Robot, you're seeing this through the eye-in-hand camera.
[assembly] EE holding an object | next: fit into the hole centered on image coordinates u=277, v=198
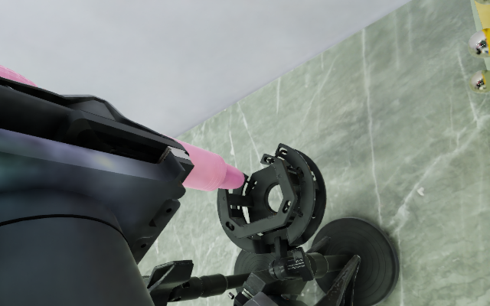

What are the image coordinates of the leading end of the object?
(237, 179)
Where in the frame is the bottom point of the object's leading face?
(235, 188)
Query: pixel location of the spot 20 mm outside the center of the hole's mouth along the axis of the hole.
(266, 195)
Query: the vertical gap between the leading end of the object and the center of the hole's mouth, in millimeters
45.4
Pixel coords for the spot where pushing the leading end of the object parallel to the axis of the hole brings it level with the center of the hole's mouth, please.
(264, 186)
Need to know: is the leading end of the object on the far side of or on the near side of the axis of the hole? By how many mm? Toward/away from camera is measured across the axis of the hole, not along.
17.9 mm to the far side
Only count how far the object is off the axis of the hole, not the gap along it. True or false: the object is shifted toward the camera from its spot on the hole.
False
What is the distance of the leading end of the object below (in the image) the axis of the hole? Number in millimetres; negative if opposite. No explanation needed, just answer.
-8.5
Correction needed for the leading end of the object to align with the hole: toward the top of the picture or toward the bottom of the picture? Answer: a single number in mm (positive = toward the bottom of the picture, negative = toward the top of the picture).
8.5
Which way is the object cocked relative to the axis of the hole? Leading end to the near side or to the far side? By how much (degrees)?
0°
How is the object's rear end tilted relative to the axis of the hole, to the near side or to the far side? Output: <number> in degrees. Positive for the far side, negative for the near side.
0
